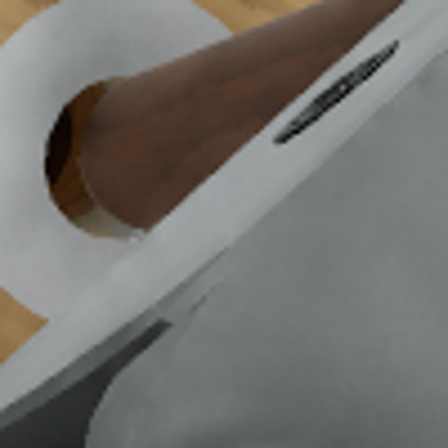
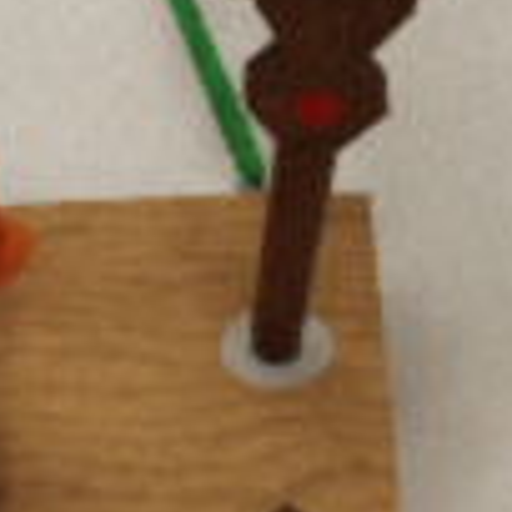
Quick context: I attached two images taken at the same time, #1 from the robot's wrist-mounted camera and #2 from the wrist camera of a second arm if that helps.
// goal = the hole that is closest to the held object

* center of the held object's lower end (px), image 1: (136, 158)
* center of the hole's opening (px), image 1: (121, 158)
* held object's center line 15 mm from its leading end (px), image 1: (222, 130)
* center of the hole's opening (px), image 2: (276, 346)
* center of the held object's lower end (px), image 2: (275, 340)
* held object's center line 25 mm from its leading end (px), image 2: (286, 268)
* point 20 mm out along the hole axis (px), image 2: (275, 277)
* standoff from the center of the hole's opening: 2 mm
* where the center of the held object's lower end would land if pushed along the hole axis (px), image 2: (275, 346)
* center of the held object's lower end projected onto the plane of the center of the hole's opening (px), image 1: (126, 157)

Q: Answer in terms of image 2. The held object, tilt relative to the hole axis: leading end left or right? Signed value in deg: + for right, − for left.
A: -6

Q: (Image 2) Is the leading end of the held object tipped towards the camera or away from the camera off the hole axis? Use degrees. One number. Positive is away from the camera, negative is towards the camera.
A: 10

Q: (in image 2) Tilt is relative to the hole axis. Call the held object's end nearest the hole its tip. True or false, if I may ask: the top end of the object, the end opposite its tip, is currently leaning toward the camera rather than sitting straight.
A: True

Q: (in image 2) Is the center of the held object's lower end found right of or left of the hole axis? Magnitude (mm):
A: 0 mm

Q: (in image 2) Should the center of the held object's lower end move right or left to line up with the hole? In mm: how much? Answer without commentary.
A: 0 mm

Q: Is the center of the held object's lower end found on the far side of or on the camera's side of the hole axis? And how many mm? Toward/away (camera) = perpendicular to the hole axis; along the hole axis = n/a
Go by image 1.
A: 0 mm

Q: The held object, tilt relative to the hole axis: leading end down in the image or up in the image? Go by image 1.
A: down
